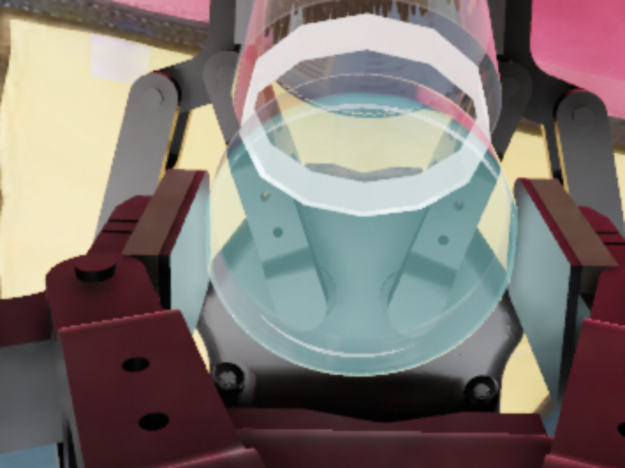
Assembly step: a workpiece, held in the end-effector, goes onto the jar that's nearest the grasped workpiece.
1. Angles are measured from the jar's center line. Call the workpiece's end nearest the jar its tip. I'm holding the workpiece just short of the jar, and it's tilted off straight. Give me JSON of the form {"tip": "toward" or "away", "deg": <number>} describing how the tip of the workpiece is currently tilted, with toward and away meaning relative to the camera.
{"tip": "away", "deg": 24.1}
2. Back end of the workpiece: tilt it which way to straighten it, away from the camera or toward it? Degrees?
Away from the camera, 24.1°
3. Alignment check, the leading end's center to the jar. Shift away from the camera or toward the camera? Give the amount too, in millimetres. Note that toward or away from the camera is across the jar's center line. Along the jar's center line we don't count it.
4 mm toward
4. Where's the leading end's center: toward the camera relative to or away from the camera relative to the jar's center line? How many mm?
4 mm away
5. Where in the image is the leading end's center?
(359, 212)
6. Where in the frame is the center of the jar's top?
(364, 138)
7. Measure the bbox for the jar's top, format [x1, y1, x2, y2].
[241, 45, 488, 216]
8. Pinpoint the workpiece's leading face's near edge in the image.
(362, 72)
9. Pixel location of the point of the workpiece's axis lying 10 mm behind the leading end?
(360, 239)
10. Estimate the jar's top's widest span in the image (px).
247
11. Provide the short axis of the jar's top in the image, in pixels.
171
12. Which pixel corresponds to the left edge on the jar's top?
(240, 133)
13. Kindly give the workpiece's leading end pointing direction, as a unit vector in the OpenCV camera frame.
[-0.01, -0.32, 0.95]
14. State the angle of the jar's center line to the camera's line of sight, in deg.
46.5
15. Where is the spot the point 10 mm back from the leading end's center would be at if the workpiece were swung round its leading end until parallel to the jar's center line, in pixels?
(357, 257)
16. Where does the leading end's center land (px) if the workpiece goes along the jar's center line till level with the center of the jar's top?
(362, 153)
